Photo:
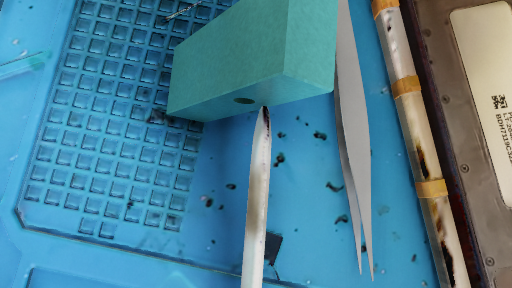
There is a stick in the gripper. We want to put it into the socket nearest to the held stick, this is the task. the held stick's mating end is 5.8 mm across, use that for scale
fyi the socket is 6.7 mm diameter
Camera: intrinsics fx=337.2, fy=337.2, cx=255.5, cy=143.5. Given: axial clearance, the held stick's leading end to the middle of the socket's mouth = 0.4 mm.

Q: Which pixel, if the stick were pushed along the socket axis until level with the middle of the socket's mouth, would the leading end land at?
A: [264, 105]
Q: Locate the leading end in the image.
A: [264, 106]
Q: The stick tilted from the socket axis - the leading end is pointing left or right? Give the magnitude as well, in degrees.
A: 0°
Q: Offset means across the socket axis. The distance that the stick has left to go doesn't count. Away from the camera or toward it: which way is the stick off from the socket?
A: away
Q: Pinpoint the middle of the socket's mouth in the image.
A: [244, 101]
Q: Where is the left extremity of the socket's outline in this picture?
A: [233, 100]
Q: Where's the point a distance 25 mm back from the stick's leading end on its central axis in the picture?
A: [258, 187]
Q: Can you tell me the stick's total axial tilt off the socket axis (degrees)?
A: 0°
